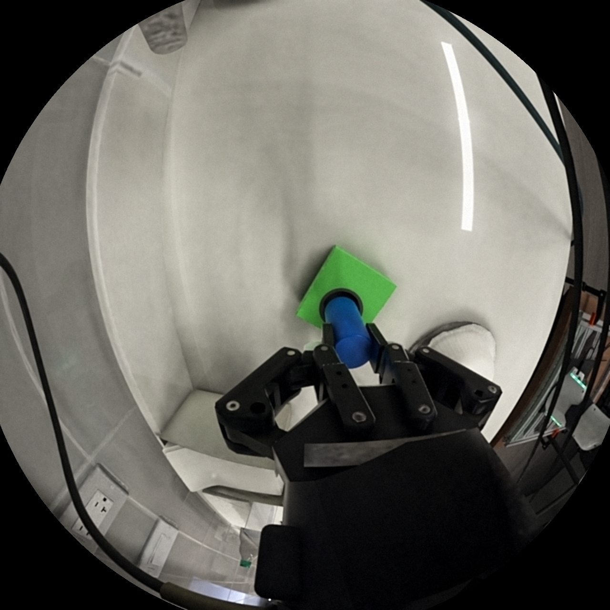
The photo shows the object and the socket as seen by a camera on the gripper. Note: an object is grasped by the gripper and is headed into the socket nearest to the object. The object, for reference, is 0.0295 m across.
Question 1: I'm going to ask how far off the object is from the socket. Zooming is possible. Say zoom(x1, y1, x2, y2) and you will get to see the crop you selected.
zoom(280, 270, 390, 380)
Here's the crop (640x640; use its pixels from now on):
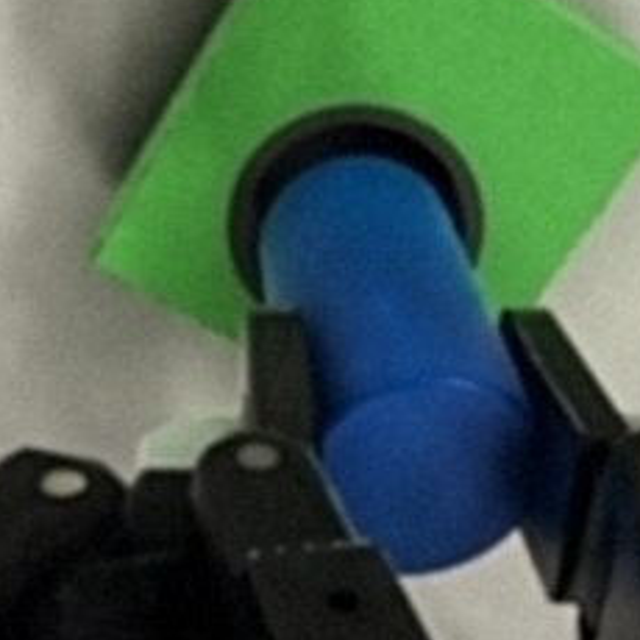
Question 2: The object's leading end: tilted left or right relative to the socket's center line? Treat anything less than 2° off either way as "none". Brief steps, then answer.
Leading end at [354, 241]
50 mm back along its center line: [408, 430]
If it were straight, that would be at [366, 398]
The difference has a component of 41.1 px right
At about 8.25 px/mm, that's 41.1 / 8.25 = 5.0 mm
Its rear end leans asin(5.0 / 50) = 6° that way, so its leading end points left
Answer: Left
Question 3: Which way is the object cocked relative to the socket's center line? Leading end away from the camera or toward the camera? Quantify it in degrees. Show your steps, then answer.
If it were straight, the object would be seen about 22° from end-on
It's seen about 29° from end-on
Its rear end leans 29 - 22 = 7° away from the camera, so its leading end points toward the camera
Answer: 7° toward
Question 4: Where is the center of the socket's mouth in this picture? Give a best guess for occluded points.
[355, 229]
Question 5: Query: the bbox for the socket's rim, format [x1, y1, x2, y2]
[245, 123, 465, 328]
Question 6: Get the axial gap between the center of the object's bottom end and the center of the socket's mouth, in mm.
5.2
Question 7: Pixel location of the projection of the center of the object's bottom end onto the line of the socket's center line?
[356, 241]
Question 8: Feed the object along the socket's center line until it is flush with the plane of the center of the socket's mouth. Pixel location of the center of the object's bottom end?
[353, 229]
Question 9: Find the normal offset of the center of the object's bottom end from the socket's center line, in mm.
0.3
